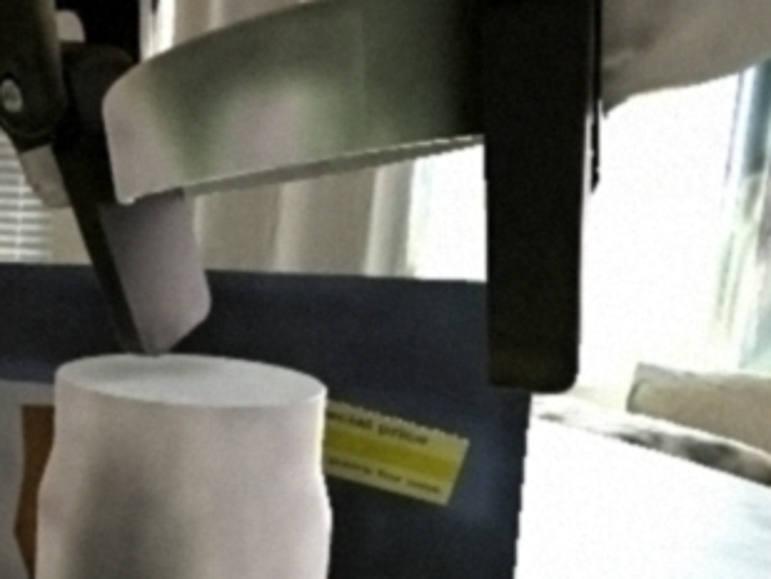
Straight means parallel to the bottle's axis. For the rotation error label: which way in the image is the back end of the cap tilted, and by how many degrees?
Left, 10°
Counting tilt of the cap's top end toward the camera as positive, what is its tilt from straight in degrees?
9°
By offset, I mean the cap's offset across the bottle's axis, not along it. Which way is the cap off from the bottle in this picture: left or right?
right
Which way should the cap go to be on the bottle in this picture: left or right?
left
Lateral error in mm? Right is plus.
14 mm
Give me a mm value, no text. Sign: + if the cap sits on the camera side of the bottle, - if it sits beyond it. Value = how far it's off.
9
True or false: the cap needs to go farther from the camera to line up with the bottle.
True
